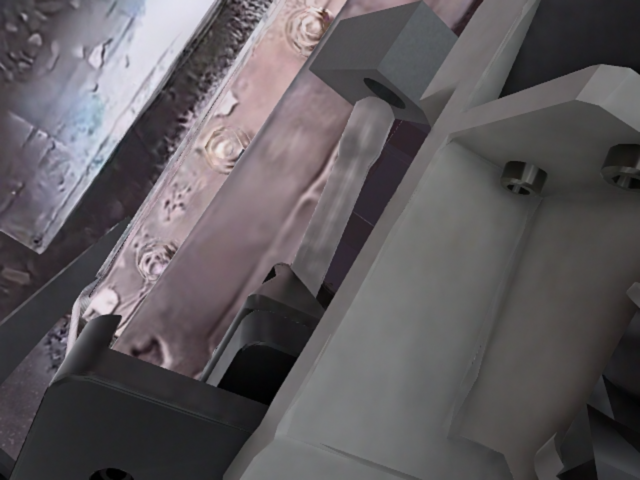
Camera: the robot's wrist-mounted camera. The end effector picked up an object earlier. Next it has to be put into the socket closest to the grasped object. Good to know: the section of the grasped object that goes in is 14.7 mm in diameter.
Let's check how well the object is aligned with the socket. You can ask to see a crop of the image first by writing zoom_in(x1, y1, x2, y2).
zoom_in(260, 30, 510, 280)
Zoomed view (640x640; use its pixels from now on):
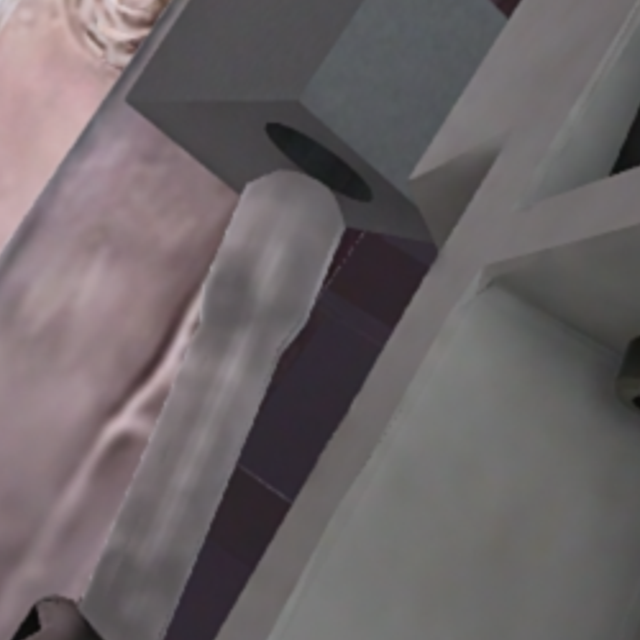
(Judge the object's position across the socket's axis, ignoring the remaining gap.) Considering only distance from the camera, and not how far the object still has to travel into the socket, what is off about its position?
It is too far from the camera
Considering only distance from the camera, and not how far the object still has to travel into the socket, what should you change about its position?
Move it closer to the camera
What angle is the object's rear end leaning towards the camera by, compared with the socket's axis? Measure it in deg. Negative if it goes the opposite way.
14
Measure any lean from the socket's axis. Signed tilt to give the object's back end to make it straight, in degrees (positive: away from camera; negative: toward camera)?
+14°
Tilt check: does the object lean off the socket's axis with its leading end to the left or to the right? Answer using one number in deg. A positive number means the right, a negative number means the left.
-11
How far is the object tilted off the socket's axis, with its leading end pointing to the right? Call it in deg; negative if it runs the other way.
-11
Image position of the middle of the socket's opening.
(318, 163)
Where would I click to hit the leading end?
(301, 190)
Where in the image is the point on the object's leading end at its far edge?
(292, 207)
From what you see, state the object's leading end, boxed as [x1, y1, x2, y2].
[260, 165, 343, 214]
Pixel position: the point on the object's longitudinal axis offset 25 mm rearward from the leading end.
(234, 351)
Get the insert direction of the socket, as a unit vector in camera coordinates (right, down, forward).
[0.56, -0.82, -0.07]
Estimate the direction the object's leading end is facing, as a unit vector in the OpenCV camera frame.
[0.38, -0.91, 0.15]
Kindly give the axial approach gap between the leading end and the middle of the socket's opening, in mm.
3
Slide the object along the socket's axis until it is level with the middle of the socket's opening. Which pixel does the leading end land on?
(315, 169)
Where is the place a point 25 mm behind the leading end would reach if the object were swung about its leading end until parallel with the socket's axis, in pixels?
(200, 341)
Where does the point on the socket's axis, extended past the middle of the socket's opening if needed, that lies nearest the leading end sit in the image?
(304, 184)
